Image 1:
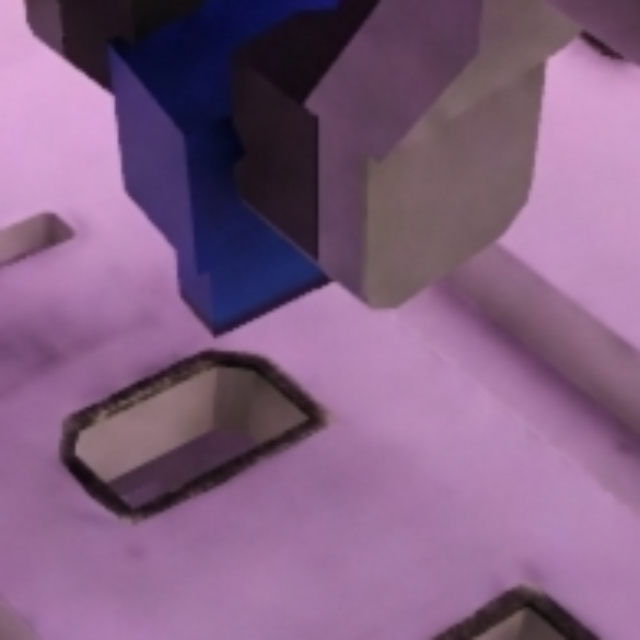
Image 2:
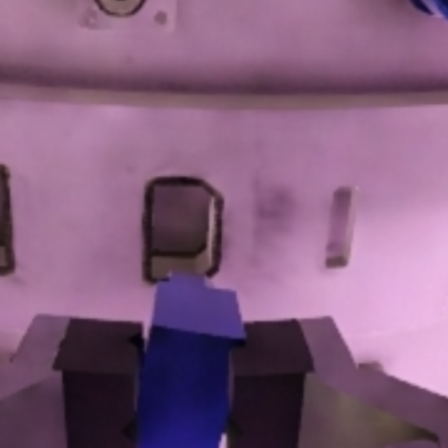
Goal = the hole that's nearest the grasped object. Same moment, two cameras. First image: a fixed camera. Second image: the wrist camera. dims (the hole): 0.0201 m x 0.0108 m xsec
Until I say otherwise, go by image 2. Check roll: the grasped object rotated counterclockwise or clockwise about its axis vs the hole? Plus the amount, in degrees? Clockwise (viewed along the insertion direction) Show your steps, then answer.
Across its leading end, its midline runs from (160, 312) to (208, 318)
Matched to the hole, that would run from (160, 314) to (208, 316)
So it's rolled about 7° clockwise
So: Clockwise, 7°
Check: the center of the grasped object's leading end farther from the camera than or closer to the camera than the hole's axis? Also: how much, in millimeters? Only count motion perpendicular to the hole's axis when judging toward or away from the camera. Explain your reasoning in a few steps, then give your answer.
Image 2: leading end at (184, 315), hole at (182, 235)
Image 1: leading end at (274, 270), hole at (188, 426)
Let g be the gap along the axis, d the offset away from image 2's camera, and s the offset to the right in image 2
s ≈ -0.2 mm
In image 2 it looks 14.0 mm out along the axis: 0.48 g + 0.88 d = 14.0
In image 1 it looks 13.7 mm out along the axis: 0.73 g + 0.49 d + 0.48 s = 13.7
Solving: g = 13.0 mm, d = 8.8 mm
So: Farther, 8.8 mm
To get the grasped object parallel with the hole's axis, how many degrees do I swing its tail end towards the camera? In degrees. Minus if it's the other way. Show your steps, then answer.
Leading end at (184, 315)
20 mm back along its center line: (183, 375)
If it were straight, that would be at (187, 394)
The difference has a component of 17.9 px closer to the camera
At about 4.98 px/mm, that's 17.9 / 4.98 = 3.6 mm
Its tail end leans asin(3.6 / 20) = 10° that way, so its leading end points farther from the camera
So: -10
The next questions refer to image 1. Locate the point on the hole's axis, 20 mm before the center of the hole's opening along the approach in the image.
(201, 245)
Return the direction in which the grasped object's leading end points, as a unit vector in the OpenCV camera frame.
[-0.02, 0.61, 0.79]
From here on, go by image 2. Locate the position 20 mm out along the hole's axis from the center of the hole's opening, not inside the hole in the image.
(185, 296)
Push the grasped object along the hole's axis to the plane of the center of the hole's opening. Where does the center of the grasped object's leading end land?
(182, 275)
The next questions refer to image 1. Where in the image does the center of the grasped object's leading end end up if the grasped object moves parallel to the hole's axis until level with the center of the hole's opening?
(262, 385)
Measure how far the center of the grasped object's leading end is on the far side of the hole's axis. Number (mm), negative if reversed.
6.2
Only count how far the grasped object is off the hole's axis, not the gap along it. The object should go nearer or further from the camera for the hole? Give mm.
Nearer, 6.2 mm.
